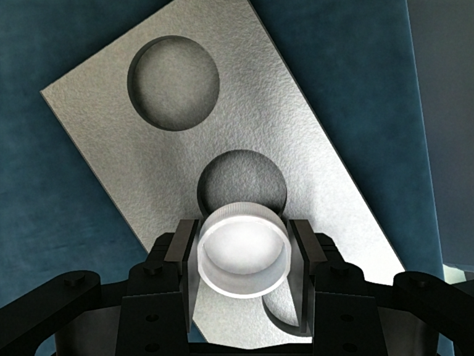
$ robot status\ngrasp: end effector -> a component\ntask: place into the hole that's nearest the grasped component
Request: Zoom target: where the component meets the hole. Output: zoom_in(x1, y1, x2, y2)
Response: zoom_in(130, 90, 380, 340)
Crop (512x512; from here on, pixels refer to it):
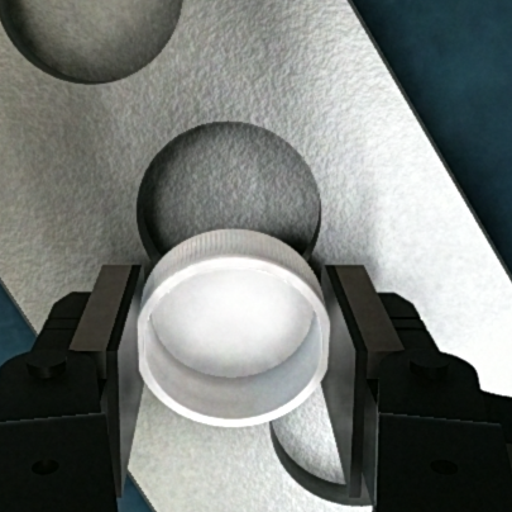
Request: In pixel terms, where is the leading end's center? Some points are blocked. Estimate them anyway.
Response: (231, 304)
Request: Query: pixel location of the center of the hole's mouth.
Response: (228, 213)
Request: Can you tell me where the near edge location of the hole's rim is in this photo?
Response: (245, 122)
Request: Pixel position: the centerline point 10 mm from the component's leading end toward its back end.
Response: (232, 335)
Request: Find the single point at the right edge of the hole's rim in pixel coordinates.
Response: (319, 230)
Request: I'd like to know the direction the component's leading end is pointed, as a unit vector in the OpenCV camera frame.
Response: [0.00, -0.39, 0.92]
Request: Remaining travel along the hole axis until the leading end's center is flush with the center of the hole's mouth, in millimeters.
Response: Unclear when looking along the axis: about 0 to 16 mm. A side view would help.
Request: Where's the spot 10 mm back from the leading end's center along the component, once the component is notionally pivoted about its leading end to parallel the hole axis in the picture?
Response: (229, 323)
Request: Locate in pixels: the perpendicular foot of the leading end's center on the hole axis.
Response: (226, 219)
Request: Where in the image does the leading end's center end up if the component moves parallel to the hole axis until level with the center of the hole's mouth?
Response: (233, 295)
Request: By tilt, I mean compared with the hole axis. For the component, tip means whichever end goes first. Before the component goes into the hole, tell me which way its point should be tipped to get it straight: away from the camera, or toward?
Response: Away
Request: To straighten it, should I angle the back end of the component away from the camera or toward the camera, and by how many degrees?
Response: Toward the camera, 11.6 degrees
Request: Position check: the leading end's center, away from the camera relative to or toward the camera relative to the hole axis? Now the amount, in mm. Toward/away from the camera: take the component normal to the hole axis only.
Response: 14.8 mm away
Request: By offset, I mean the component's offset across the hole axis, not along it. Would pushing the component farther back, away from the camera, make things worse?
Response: Yes
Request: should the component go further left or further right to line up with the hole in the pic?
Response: further left
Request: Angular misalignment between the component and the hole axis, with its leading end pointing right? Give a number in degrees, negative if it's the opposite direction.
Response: -5.7
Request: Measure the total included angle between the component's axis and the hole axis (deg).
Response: 12.9
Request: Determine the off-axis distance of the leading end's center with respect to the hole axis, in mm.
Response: 15.2
